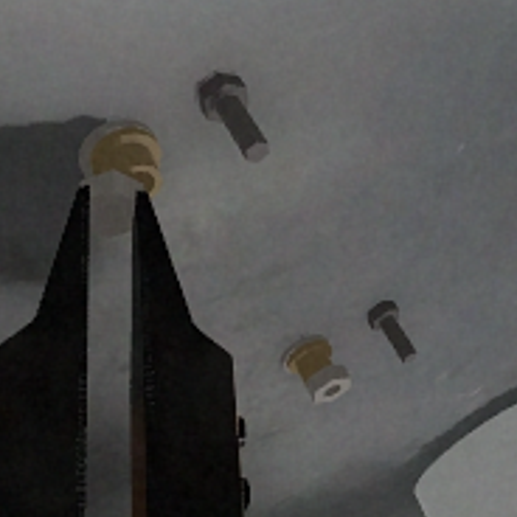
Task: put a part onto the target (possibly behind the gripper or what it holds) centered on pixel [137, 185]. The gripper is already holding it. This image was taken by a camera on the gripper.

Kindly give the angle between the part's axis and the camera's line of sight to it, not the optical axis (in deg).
48°
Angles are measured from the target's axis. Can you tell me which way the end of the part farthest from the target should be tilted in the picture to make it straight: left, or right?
Right
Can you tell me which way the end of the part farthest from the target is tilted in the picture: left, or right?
Left
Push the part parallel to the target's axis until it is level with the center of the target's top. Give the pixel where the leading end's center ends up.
(106, 184)
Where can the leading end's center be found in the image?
(110, 194)
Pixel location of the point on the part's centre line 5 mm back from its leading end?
(111, 215)
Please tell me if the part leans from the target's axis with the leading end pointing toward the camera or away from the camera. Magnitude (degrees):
Toward, 1°
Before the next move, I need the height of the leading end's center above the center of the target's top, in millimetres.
2.9 mm
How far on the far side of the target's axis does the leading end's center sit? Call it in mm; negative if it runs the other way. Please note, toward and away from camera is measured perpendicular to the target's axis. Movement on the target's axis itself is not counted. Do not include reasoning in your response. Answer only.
-3.3
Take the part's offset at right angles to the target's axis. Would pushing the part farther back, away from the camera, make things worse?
No
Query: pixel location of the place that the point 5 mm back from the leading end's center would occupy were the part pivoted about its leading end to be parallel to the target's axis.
(117, 212)
